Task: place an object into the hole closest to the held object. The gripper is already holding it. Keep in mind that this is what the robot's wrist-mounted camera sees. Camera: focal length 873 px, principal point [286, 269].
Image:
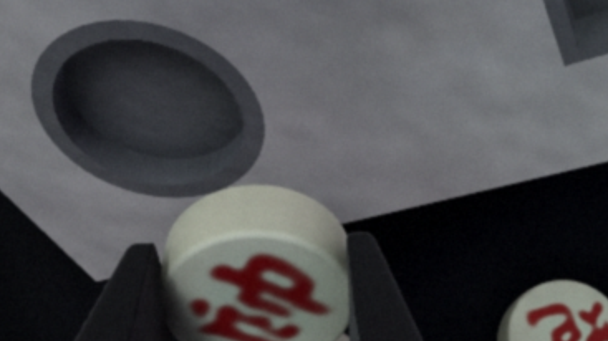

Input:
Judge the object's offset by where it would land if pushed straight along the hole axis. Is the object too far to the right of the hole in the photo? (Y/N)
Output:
Y
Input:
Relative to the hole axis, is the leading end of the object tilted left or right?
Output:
Left
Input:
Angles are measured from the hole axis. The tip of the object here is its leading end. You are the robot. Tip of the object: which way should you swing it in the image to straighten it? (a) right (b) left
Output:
a
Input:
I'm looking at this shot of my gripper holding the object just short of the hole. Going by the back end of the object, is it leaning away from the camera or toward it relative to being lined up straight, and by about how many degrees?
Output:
Toward the camera, 11.5°
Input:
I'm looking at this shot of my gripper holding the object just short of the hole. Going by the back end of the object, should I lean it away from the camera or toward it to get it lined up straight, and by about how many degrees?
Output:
Away from the camera, 11.5°
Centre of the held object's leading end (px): [258, 255]
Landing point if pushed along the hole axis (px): [280, 132]
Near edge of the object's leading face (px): [280, 183]
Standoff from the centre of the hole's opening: 25.3 mm
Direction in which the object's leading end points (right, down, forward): [-0.01, -0.68, 0.73]
